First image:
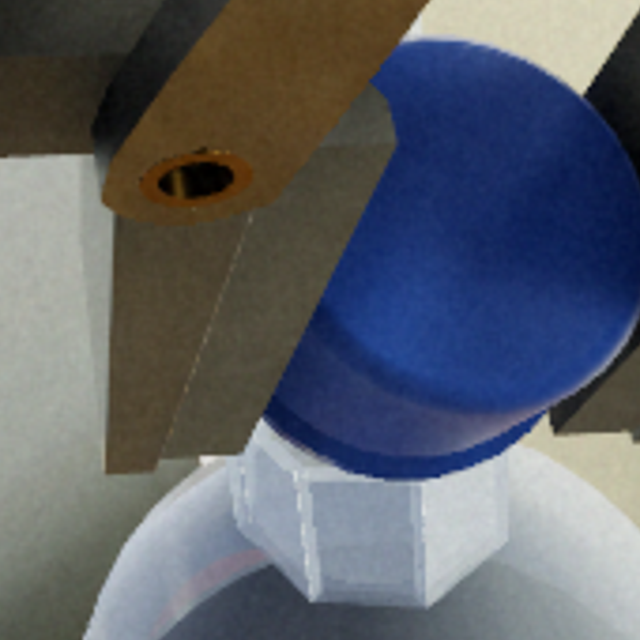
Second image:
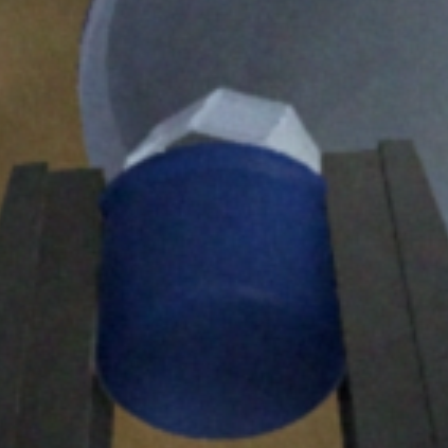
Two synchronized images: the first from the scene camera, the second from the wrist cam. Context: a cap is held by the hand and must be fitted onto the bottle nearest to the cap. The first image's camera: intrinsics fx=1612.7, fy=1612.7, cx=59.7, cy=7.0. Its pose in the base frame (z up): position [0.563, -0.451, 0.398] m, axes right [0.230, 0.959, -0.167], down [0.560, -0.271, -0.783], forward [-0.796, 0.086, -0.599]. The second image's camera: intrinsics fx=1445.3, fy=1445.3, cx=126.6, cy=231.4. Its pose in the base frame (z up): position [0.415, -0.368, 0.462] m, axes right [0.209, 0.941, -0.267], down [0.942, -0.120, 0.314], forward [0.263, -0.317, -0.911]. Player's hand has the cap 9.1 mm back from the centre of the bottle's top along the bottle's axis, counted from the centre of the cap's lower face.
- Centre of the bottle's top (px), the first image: (359, 362)
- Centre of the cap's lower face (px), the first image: (386, 286)
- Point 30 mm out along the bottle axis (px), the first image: (339, 123)
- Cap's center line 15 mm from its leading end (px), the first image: (435, 238)
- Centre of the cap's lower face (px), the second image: (216, 235)
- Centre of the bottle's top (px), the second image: (208, 217)
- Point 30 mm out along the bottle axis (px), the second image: (154, 294)
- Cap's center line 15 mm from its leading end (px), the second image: (219, 324)
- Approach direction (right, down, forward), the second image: [0.27, -0.31, 0.91]
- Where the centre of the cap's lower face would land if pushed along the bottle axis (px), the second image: (230, 214)
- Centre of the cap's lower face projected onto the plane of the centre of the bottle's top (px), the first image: (390, 352)
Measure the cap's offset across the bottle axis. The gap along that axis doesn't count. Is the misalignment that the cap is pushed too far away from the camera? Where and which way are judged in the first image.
Yes
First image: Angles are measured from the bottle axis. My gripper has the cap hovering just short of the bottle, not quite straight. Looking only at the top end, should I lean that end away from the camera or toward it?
Away from the camera.
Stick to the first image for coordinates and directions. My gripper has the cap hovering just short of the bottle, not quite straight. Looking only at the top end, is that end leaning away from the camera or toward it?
Toward the camera.
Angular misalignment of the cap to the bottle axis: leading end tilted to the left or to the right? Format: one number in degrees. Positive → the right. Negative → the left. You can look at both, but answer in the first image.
-15.8
